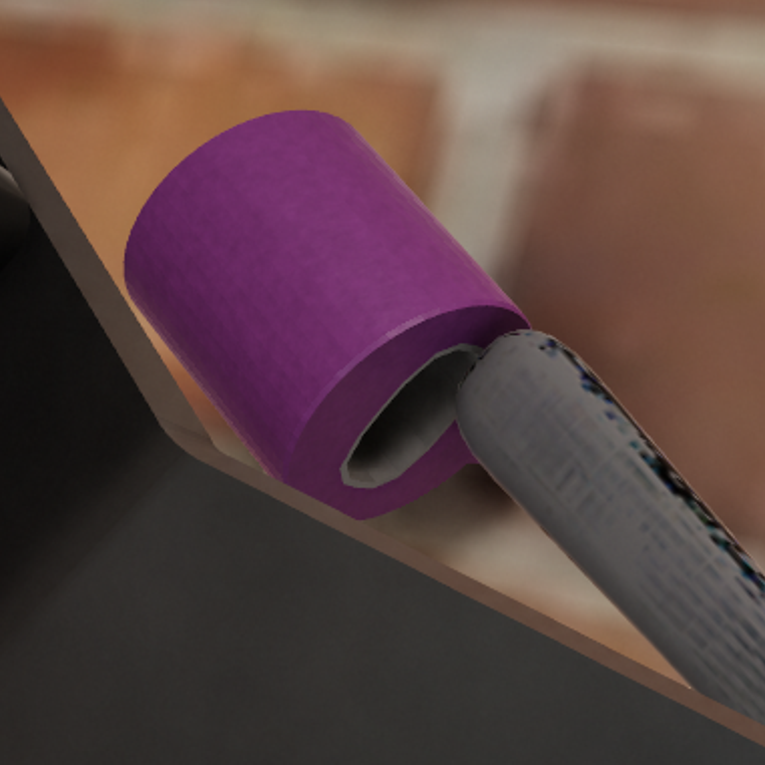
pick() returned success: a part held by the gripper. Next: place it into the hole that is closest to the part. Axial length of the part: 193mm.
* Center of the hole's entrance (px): (416,417)
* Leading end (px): (486,361)
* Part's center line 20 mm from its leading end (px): (601,489)
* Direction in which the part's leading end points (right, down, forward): [-0.64, -0.67, 0.39]
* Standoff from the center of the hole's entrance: 1.8 mm
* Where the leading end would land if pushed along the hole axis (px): (476,350)
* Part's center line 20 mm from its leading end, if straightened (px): (600,491)
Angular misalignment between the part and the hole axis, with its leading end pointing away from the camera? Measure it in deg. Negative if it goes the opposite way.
0.5
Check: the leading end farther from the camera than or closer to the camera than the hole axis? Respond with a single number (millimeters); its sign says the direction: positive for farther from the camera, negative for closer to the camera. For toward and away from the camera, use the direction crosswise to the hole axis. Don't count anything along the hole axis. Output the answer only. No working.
-2.6
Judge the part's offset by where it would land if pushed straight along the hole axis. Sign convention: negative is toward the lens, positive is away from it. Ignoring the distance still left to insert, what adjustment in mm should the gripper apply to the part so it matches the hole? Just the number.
2.6
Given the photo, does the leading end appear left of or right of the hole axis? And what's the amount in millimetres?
9.5 mm right
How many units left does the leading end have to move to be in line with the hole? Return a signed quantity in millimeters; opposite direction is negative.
9.5
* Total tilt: 0.6°
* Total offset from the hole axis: 9.8 mm
